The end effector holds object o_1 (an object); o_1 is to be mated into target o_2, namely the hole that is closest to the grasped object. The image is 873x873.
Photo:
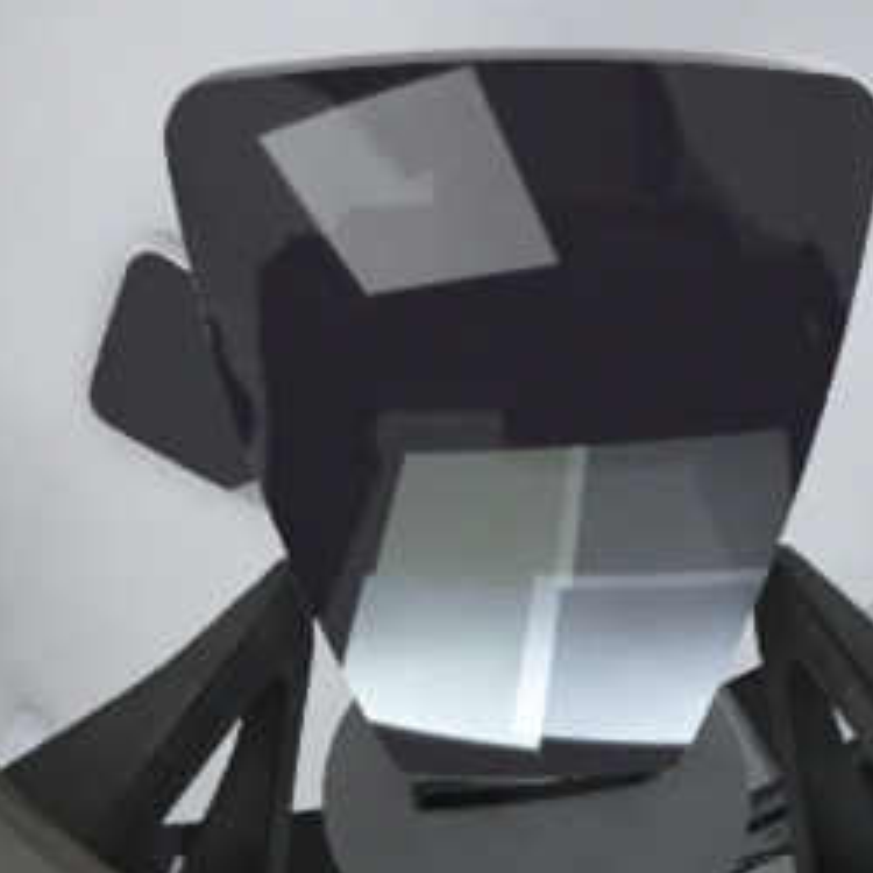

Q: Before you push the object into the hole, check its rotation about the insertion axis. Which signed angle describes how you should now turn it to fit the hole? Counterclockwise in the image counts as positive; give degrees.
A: +8°

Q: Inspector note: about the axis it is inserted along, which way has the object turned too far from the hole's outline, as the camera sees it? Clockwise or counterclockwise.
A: clockwise

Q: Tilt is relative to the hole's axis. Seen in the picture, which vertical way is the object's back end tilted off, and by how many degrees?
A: Up, 3°

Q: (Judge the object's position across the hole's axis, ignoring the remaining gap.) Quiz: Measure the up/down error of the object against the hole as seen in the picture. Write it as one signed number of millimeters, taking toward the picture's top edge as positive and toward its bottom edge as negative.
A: -2.3 mm

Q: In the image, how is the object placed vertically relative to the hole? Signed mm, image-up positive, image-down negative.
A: -2.3 mm

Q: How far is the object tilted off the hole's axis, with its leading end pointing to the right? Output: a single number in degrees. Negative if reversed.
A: 1

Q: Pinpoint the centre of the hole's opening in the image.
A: [536, 784]

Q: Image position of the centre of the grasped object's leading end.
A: [537, 764]

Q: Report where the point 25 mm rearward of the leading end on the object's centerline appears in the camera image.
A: [536, 732]

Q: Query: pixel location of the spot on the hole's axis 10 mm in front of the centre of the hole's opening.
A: [537, 777]

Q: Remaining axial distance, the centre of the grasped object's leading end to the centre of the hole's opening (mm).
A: Can't tell exactly when looking along the axis: about 27 to 49 mm. A look from the side would settle it.

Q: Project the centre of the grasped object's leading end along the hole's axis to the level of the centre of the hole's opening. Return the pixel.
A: [535, 791]

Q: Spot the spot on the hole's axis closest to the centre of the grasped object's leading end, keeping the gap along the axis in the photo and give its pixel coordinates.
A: [538, 757]

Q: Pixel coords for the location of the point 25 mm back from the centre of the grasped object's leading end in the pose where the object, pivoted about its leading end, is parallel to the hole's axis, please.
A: [539, 737]
